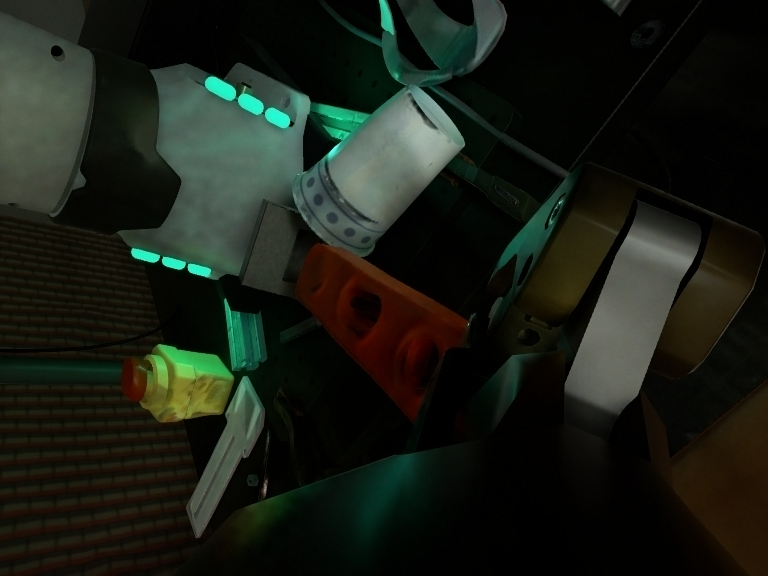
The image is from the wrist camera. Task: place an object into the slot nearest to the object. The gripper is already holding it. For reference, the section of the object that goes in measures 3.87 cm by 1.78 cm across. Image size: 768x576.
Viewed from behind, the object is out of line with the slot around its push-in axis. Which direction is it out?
Clockwise
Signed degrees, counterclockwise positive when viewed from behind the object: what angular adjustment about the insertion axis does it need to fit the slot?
+2
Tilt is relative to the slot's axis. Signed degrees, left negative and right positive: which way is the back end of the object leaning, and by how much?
+10°
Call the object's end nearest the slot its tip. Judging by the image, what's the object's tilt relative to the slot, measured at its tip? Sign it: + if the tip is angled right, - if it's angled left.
-10°
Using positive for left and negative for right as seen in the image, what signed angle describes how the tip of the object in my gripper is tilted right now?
10°
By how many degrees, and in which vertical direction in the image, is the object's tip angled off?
6° up
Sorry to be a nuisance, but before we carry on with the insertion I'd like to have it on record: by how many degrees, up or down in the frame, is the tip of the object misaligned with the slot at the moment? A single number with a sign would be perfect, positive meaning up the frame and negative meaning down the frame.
+6°
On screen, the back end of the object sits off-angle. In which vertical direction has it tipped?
Down
